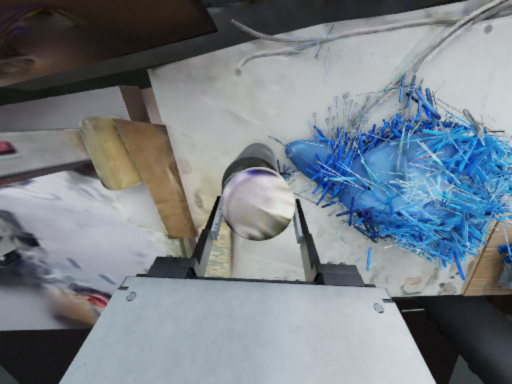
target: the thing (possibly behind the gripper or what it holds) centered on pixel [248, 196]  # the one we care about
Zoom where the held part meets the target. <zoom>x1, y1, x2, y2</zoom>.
<zoom>220, 130, 340, 250</zoom>
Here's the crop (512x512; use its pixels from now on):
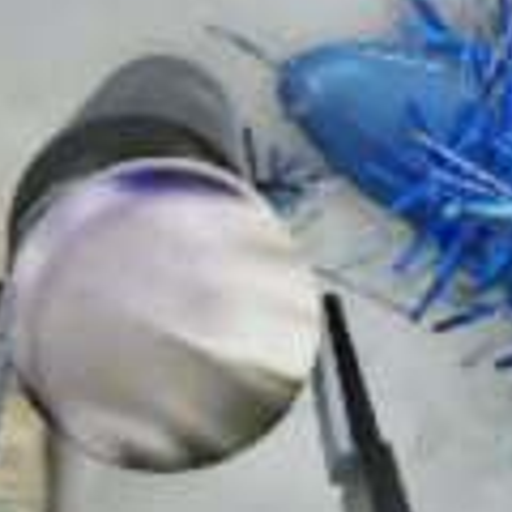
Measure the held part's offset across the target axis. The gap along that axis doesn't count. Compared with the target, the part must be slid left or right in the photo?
Left
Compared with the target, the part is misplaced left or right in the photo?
Right
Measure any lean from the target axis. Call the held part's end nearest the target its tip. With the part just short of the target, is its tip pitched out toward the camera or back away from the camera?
Back away from the camera
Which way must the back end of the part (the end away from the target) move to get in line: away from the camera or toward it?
Away from the camera
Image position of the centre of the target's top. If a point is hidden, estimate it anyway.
(121, 283)
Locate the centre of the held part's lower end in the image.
(163, 297)
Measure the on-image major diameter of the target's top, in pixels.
236 px
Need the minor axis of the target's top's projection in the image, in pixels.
214 px
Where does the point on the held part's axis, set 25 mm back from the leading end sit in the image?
(159, 327)
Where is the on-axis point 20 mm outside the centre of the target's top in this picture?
(112, 316)
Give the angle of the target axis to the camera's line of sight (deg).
23°
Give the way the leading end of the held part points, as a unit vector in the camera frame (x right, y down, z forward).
[0.05, -0.22, 0.97]
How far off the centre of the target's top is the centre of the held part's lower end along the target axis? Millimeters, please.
Unclear at this size: probably 0 to 18 mm. A closer look would help.
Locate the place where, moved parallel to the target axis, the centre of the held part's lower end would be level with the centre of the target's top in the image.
(165, 288)
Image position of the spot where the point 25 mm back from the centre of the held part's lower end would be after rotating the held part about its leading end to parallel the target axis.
(157, 342)
